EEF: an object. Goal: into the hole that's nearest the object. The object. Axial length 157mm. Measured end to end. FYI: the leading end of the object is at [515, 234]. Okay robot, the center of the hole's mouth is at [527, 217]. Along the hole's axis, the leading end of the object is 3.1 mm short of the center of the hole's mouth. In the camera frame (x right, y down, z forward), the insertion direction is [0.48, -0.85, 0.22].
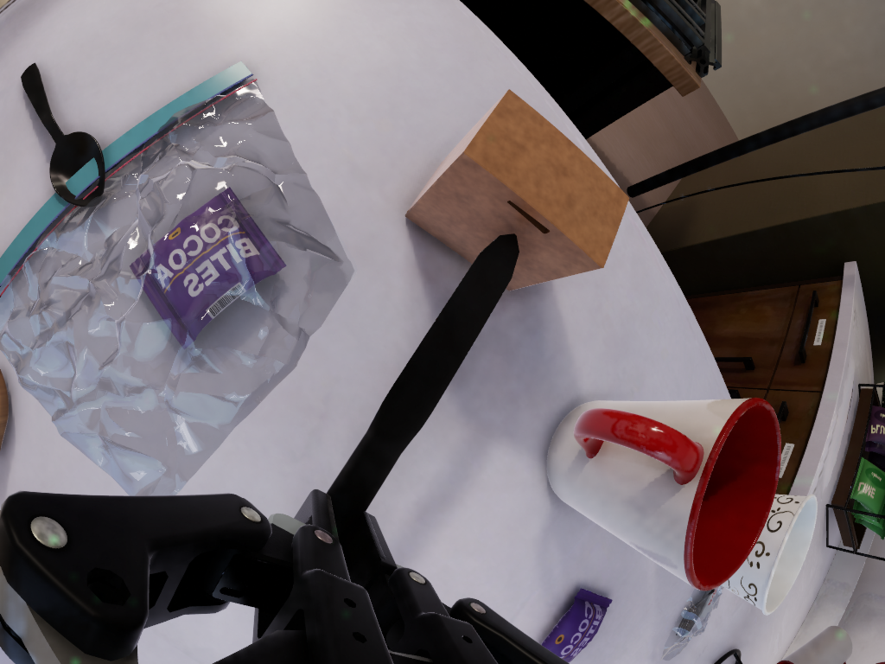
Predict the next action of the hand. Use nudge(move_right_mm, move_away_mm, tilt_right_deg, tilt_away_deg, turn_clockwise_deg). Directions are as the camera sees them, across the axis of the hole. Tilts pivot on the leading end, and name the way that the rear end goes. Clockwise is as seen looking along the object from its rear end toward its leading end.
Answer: nudge(1.1, -10.2, 4, -1, 0)
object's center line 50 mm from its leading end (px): [447, 342]
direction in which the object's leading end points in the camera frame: [0.53, -0.82, 0.20]
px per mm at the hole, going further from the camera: 1.4
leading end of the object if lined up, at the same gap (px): [524, 223]
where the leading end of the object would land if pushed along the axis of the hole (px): [518, 228]
